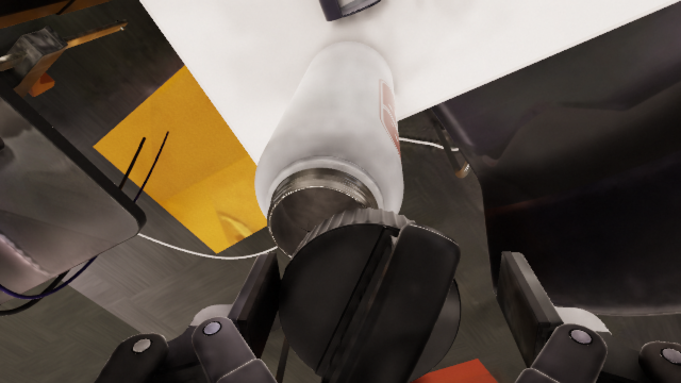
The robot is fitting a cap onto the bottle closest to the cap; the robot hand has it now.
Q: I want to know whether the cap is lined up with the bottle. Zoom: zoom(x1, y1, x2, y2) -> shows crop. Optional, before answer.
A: zoom(230, 43, 570, 383)
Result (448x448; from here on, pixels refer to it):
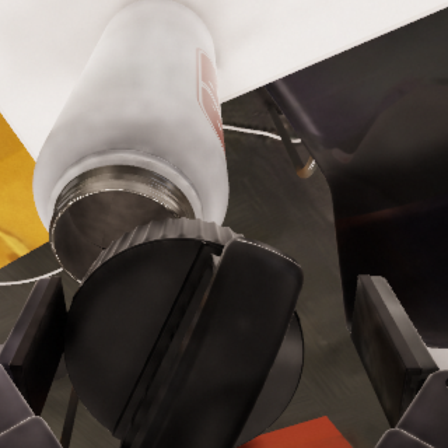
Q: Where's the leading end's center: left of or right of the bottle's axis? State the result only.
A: right
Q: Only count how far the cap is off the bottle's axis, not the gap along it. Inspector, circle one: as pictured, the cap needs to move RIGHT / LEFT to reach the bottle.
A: Left
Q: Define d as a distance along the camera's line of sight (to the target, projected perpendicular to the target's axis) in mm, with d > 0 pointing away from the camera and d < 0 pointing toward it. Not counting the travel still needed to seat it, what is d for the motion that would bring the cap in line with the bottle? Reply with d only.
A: 6
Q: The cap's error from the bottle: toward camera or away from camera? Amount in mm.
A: Toward camera, 6 mm.
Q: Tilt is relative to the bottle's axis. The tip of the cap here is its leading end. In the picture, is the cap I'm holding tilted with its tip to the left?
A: No
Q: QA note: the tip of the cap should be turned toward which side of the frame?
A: Left
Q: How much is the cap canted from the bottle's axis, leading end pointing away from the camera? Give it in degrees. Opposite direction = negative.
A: 22
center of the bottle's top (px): [120, 247]
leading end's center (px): [182, 316]
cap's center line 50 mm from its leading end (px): [177, 414]
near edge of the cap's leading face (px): [197, 217]
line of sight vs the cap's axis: 26 degrees
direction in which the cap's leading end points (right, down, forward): [0.10, -0.21, 0.97]
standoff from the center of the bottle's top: 38 mm
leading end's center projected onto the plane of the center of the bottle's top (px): [184, 242]
